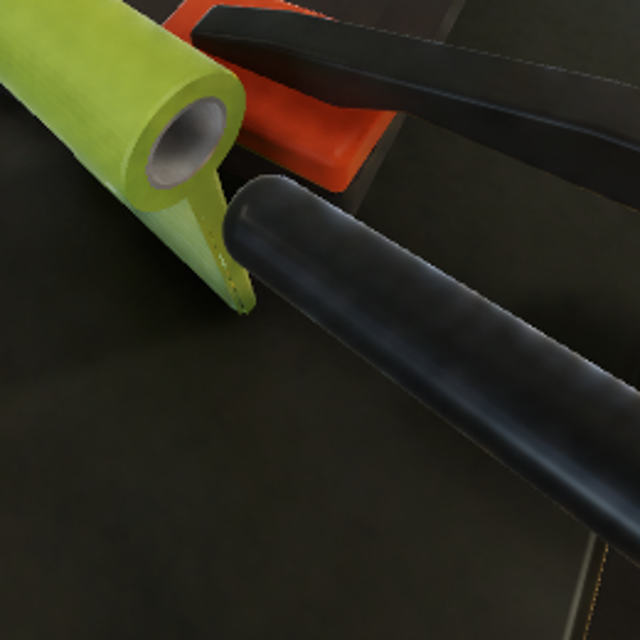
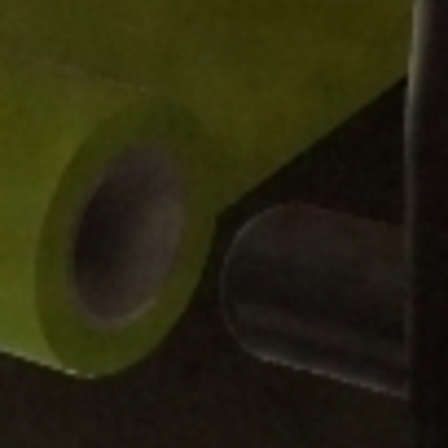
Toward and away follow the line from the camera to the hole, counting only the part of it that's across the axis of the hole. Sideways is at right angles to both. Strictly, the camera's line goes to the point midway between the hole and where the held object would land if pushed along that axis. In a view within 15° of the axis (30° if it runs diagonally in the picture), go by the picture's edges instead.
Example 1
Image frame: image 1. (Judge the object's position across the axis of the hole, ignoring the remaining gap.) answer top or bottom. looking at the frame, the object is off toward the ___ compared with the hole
bottom
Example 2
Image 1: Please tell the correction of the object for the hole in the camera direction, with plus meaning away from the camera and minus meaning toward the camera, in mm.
-1.4 mm
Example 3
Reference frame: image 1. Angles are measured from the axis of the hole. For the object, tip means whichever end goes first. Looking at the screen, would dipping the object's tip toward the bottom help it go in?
No
